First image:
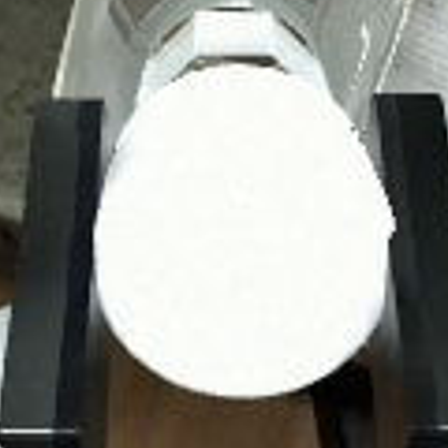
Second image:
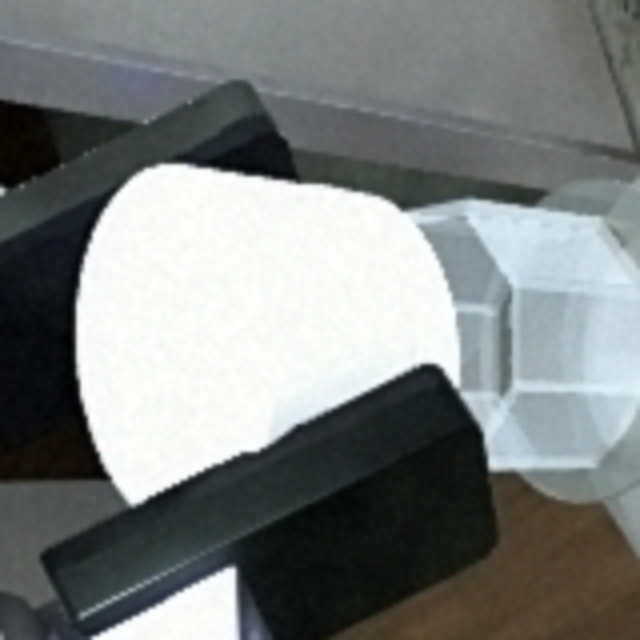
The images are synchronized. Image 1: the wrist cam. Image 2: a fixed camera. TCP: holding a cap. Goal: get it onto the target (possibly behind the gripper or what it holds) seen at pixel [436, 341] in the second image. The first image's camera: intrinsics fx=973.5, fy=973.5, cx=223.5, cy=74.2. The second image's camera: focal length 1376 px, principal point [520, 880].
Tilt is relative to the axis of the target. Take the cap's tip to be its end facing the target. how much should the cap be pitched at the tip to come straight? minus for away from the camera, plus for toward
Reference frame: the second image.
+2°
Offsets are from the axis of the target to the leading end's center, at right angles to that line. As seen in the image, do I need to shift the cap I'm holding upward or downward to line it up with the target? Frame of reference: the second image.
upward
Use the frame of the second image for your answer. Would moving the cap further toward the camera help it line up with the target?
Yes
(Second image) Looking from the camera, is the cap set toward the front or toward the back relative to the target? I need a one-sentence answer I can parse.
It is set toward the back.
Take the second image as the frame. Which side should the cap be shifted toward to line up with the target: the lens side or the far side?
the lens side
